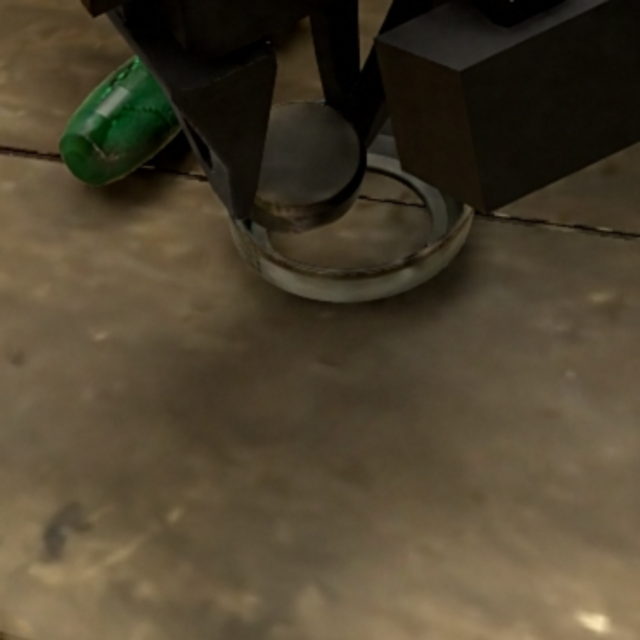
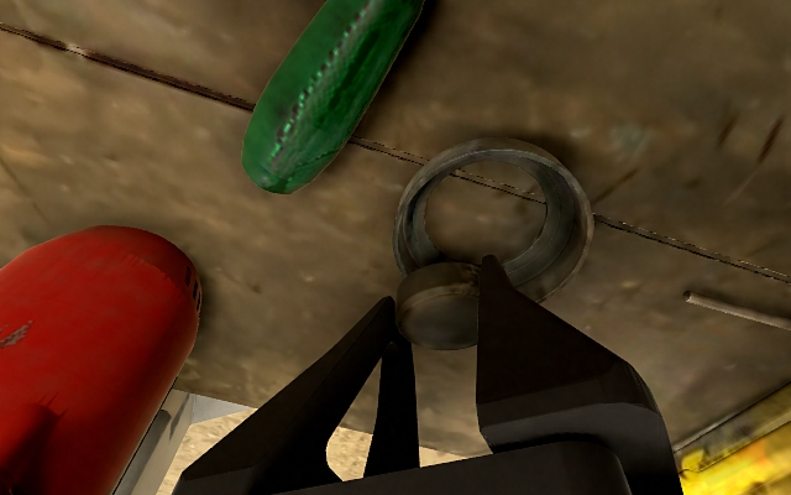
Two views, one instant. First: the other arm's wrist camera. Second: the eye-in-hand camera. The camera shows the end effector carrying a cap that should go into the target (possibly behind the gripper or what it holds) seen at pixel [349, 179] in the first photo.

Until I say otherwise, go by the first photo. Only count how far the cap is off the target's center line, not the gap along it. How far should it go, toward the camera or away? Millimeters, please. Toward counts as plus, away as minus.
-12.0 mm
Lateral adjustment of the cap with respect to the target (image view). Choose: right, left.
Right
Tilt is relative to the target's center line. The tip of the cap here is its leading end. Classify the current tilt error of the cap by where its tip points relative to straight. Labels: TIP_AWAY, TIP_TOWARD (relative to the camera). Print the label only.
TIP_AWAY
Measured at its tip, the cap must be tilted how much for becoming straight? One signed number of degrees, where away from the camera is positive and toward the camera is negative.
-12.5°
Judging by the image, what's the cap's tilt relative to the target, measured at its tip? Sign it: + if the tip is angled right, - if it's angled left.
-4.3°
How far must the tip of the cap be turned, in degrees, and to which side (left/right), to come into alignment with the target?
4.3 degrees, right
